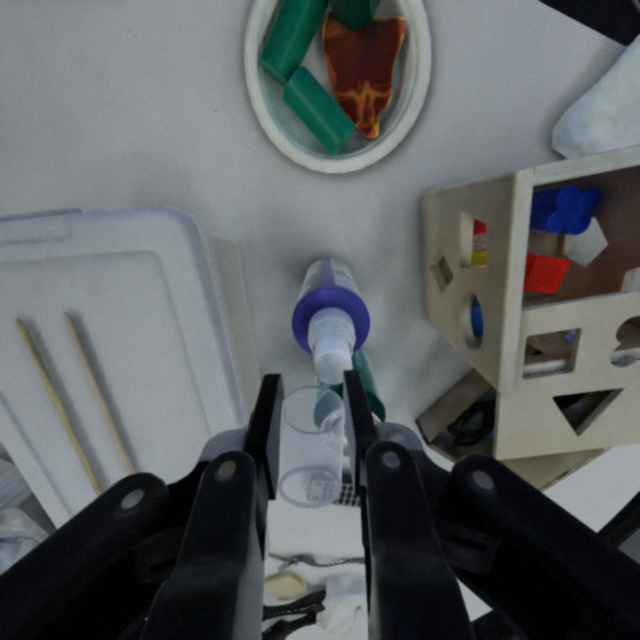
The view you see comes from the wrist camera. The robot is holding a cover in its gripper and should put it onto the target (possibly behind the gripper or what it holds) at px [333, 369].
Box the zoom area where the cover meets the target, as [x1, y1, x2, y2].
[220, 320, 440, 540]
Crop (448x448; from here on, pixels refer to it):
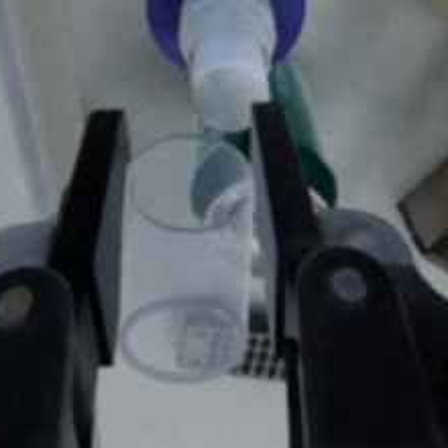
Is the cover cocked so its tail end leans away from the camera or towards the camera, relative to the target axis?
Away
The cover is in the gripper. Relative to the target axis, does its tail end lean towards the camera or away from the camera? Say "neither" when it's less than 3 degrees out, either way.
Away
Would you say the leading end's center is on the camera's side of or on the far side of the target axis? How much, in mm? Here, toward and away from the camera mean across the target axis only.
8.3 mm to the far side
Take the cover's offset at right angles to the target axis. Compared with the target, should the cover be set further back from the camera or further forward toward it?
Further forward
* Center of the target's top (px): x=230, y=100
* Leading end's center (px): x=189, y=183
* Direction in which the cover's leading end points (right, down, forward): [0.00, -0.43, 0.90]
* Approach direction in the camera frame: [0.02, -0.36, 0.93]
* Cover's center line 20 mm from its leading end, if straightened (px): x=184, y=268
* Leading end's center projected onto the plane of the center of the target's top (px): x=192, y=131
